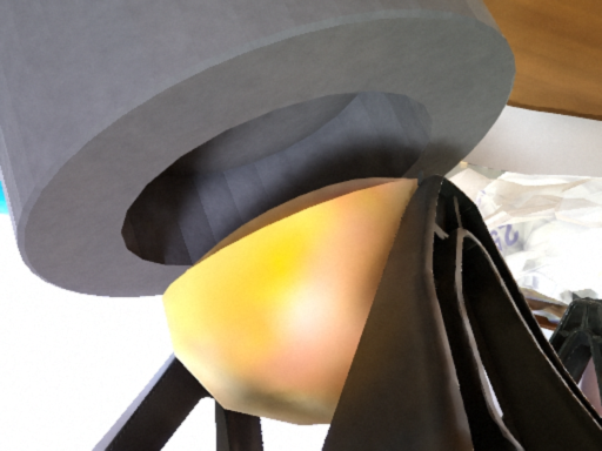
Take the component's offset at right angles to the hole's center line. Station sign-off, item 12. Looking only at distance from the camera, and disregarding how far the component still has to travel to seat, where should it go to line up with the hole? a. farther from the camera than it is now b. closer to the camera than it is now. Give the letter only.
b
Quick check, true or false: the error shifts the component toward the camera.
False
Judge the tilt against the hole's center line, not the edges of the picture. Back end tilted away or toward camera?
away
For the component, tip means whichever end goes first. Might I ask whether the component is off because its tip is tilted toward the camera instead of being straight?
Yes
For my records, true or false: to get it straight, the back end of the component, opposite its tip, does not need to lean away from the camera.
True
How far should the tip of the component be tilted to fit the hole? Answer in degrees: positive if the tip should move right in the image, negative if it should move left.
+2°
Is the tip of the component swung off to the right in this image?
No.
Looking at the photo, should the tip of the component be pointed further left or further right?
It should be pointed further right.
